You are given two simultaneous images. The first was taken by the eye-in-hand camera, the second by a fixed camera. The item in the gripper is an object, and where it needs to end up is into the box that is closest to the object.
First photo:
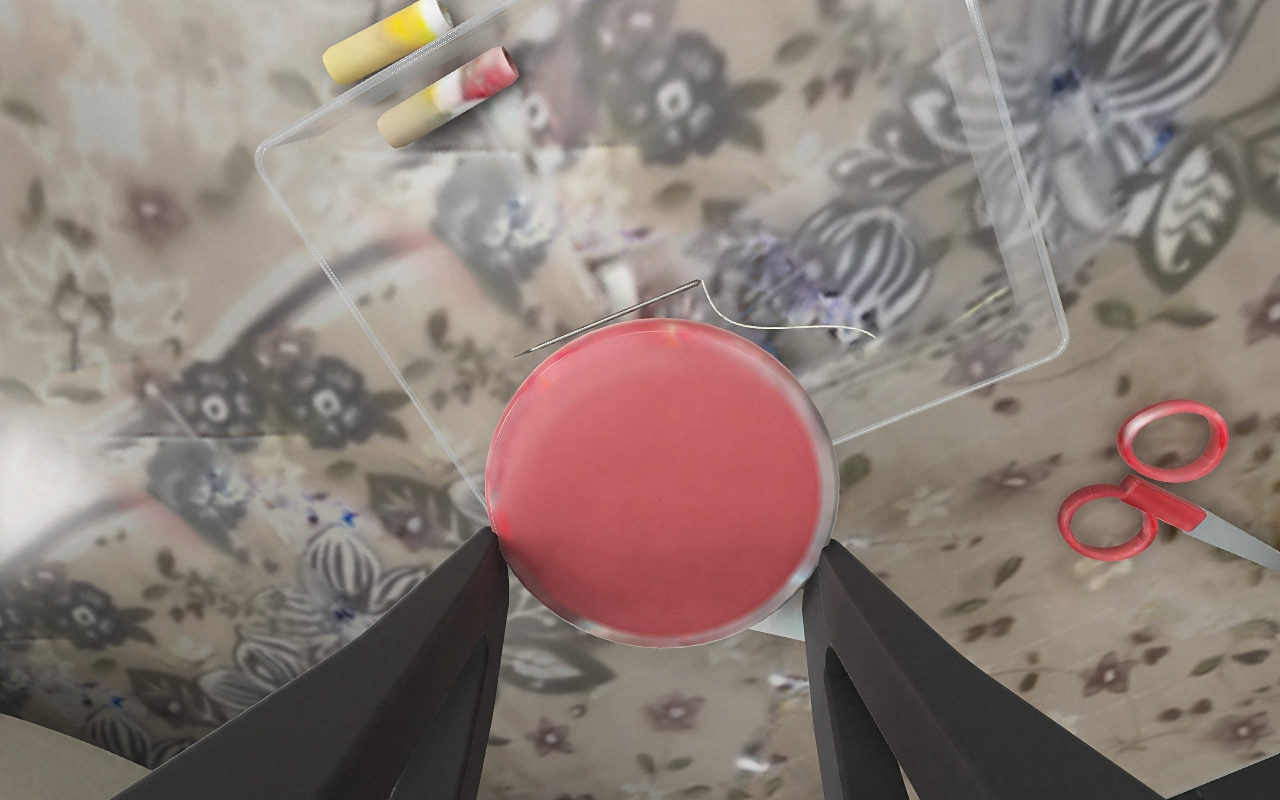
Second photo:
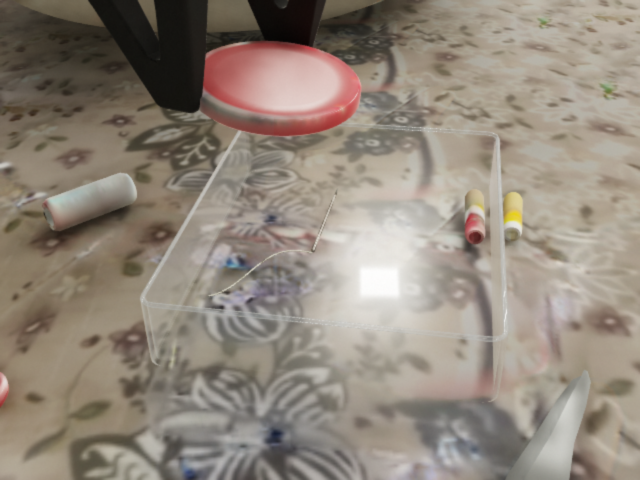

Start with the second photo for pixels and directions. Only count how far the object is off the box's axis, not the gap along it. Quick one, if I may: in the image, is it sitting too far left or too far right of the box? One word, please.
left
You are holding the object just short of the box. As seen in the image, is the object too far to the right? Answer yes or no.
No
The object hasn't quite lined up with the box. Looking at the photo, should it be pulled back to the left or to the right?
It should be pulled back to the right.
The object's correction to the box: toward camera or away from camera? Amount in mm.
Toward camera, 16.5 mm.
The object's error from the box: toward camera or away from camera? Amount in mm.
Away from camera, 16.5 mm.
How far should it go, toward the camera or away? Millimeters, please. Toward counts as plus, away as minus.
+16.5 mm
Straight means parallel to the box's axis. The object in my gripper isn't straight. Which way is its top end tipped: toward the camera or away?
Toward the camera.
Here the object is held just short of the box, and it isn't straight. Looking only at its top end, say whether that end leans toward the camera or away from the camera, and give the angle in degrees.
Toward the camera, 4.6°
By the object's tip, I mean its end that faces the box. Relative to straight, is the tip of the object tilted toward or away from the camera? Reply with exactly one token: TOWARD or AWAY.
AWAY
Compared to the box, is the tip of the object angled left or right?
Left.
